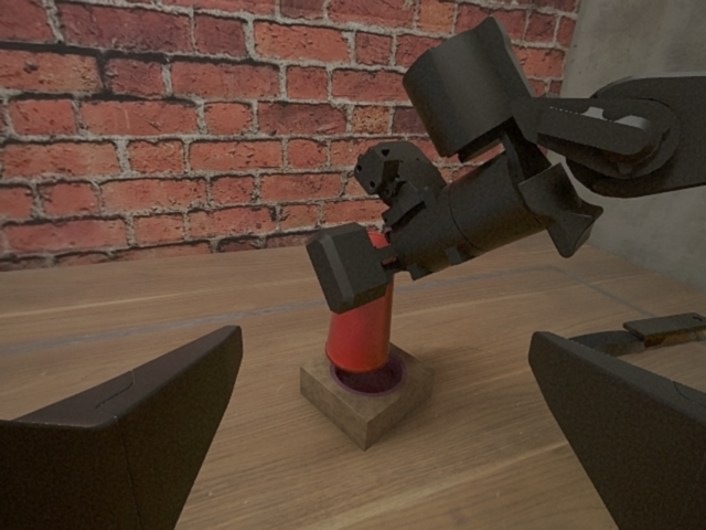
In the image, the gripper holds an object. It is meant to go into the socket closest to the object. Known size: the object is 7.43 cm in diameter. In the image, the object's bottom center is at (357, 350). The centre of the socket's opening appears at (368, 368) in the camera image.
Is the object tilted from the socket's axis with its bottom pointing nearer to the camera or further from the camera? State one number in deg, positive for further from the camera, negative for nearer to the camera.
3.6
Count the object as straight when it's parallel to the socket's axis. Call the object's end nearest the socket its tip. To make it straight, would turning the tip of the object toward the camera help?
Yes
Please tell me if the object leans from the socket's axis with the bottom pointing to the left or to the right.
Left
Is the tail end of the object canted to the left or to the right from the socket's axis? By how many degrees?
Right, 2.1°
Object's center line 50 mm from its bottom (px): (361, 314)
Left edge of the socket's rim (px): (334, 365)
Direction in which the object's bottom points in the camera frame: [-0.09, 0.88, 0.47]
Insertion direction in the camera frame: [-0.06, 0.91, 0.41]
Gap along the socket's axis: 24.0 mm
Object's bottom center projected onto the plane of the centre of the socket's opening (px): (355, 366)
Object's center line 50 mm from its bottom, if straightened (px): (360, 312)
